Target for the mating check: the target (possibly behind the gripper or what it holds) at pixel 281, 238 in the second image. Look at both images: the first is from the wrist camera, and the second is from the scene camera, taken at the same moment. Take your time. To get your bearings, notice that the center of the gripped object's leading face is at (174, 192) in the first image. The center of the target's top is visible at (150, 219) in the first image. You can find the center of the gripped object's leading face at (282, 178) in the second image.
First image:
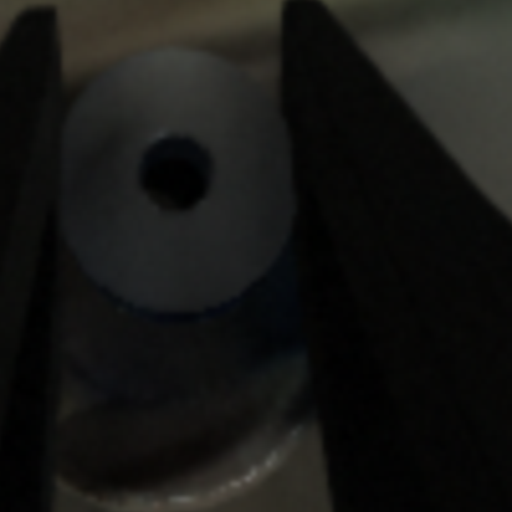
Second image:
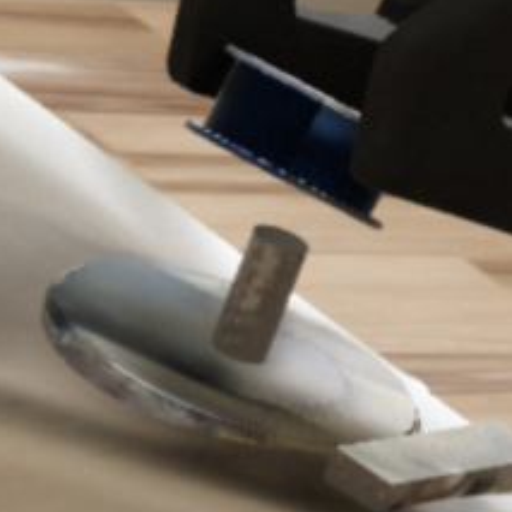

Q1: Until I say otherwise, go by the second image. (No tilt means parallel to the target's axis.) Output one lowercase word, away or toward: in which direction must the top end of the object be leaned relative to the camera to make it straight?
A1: toward
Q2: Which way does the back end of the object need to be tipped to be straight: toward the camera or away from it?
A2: The back end needs to be tipped toward the camera.
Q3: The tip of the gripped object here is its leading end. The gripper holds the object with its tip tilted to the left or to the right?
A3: The tip is tilted to the left.
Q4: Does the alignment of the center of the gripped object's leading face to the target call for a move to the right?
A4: yes
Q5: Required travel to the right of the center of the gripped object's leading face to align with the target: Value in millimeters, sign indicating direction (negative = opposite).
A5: 2.0
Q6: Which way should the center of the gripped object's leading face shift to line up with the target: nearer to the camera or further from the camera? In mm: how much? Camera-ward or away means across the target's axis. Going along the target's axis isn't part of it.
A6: 1.7 mm nearer
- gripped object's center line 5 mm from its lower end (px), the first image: (174, 181)
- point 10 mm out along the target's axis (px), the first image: (141, 160)
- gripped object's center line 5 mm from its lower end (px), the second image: (307, 131)
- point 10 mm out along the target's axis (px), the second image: (318, 144)
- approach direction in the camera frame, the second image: [-0.36, 0.87, 0.33]
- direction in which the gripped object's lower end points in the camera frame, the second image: [-0.47, 0.88, 0.02]
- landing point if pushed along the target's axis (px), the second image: (263, 225)
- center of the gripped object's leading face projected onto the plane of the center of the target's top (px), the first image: (177, 221)
